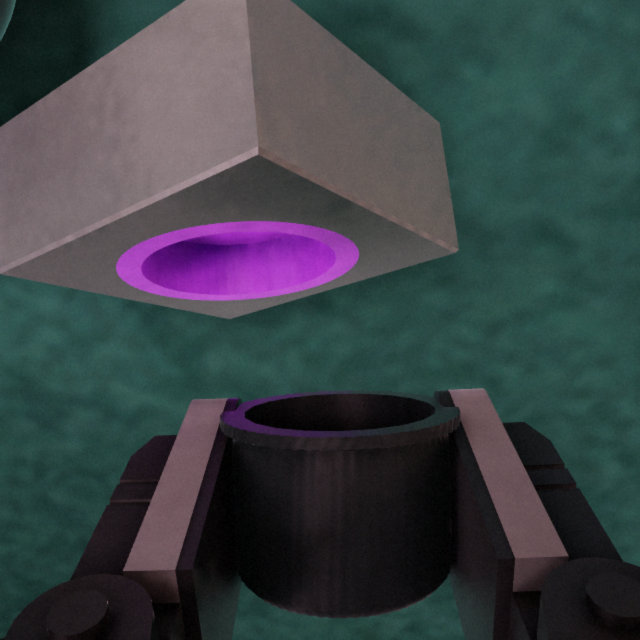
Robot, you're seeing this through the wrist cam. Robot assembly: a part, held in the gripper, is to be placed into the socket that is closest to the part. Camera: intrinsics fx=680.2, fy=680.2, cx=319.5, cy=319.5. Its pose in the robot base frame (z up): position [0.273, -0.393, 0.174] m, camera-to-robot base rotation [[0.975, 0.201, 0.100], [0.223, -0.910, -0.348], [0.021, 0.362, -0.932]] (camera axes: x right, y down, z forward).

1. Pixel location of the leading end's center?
(339, 409)

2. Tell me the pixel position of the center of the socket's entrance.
(240, 267)

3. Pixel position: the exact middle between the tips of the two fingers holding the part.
(340, 474)

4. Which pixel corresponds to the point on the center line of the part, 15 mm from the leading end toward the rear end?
(342, 520)

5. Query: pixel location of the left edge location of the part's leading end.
(220, 414)

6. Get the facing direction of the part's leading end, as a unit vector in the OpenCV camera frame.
[-0.03, -1.00, -0.06]

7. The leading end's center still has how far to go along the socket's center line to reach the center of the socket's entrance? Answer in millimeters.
27.7 mm

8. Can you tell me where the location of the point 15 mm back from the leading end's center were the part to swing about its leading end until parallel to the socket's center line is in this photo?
(351, 526)

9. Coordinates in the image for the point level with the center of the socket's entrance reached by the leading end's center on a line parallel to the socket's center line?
(319, 216)

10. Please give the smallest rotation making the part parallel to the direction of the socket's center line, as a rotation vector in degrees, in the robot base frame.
[-17, -3, 4]

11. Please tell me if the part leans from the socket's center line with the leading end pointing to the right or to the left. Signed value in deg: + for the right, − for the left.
3

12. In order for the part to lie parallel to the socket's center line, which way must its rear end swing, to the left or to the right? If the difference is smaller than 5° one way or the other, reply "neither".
neither

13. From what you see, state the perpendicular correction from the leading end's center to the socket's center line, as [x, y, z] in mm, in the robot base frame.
[-10.1, -14.8, -15.5]

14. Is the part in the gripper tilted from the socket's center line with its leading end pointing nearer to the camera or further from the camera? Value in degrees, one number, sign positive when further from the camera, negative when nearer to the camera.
-17

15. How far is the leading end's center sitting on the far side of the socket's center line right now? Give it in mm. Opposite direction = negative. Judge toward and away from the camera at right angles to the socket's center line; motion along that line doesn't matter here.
-19.9
